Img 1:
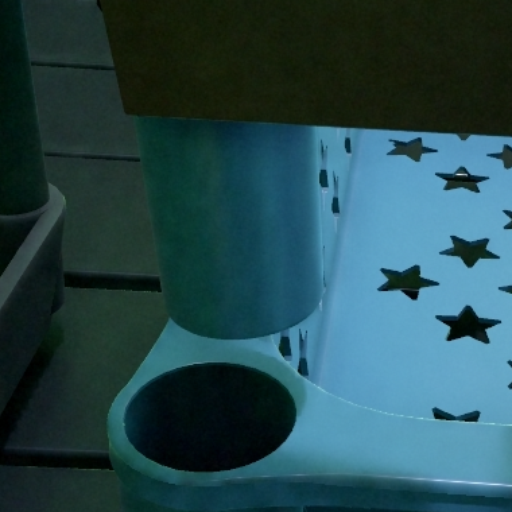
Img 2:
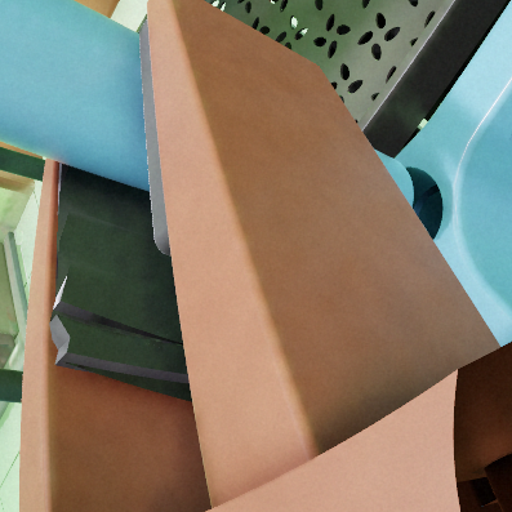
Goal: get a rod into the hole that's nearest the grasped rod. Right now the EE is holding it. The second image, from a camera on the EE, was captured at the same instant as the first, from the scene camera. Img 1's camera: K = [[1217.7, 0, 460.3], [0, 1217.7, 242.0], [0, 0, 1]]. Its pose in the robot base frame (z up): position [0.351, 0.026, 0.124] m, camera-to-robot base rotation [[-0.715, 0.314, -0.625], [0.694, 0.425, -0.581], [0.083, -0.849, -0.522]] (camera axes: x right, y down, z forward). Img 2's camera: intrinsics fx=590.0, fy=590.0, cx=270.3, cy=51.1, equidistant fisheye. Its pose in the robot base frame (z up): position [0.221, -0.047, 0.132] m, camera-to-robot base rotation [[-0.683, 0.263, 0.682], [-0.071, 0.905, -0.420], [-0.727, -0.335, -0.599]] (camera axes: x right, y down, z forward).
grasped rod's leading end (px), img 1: (245, 301)
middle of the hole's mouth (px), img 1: (211, 413)
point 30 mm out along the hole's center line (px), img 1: (204, 186)
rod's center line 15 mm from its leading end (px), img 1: (233, 182)
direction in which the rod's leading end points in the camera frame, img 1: [0.00, 0.87, 0.50]
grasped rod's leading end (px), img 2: (378, 204)
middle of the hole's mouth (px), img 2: (401, 213)
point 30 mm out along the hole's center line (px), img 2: (300, 187)
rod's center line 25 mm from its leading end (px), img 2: (276, 167)
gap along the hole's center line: 14.1 mm
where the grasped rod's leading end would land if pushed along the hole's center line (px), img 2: (419, 214)
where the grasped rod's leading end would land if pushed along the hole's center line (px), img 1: (246, 400)
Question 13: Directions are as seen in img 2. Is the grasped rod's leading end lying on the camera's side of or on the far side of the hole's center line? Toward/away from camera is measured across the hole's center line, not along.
camera's side
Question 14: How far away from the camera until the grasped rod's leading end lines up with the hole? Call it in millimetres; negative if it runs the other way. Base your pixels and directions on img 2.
4.5
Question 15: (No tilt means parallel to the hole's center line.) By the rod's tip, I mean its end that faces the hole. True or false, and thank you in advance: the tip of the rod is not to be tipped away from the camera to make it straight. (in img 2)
False
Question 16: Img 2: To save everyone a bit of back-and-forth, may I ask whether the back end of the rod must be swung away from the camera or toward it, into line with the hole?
Toward
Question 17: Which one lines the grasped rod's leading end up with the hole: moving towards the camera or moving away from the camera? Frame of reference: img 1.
towards
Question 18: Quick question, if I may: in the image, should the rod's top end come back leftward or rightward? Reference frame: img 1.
It should come back 4.4° rightward.
